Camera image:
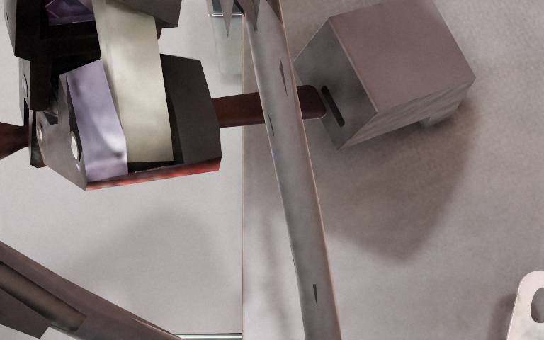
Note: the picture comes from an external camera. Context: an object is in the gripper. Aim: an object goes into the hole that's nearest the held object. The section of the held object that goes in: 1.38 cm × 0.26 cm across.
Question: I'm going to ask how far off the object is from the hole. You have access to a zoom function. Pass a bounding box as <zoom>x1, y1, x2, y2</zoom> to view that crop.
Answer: <zoom>220, 20, 390, 190</zoom>
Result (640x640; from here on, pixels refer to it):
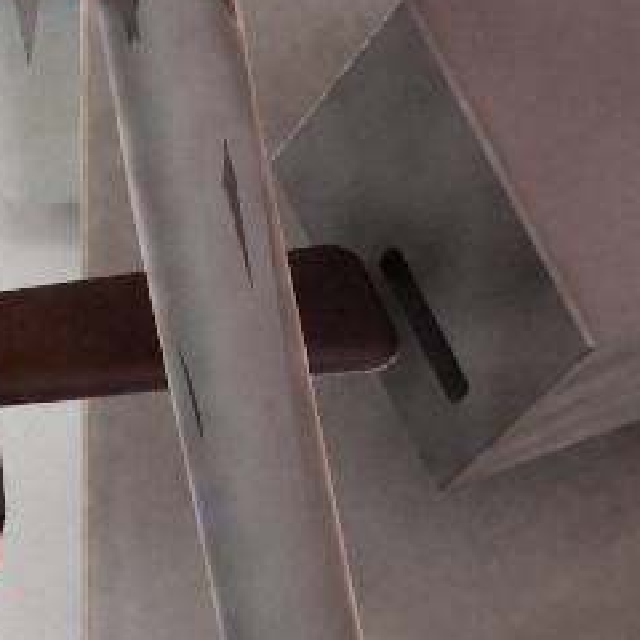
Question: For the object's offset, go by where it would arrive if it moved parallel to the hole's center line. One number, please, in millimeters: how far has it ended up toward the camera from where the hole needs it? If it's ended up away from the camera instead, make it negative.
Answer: -1.6 mm
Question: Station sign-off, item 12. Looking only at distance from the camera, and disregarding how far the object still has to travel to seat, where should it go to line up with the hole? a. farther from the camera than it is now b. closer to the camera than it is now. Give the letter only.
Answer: b
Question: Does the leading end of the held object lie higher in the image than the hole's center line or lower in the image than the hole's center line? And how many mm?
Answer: higher, 3.0 mm
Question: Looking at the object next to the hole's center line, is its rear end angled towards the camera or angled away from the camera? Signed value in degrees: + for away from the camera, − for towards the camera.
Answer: 6
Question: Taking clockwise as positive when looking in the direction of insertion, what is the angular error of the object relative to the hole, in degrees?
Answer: -16°
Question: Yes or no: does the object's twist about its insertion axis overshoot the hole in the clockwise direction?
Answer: No
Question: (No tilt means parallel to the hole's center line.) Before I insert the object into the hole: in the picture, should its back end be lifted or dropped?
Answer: Dropped
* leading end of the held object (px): (379, 303)
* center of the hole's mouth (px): (423, 324)
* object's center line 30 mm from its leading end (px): (66, 341)
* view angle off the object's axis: 63°
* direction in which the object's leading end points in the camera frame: [0.91, -0.14, 0.39]
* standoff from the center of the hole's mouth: 2.6 mm
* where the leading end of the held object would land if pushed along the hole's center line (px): (403, 295)
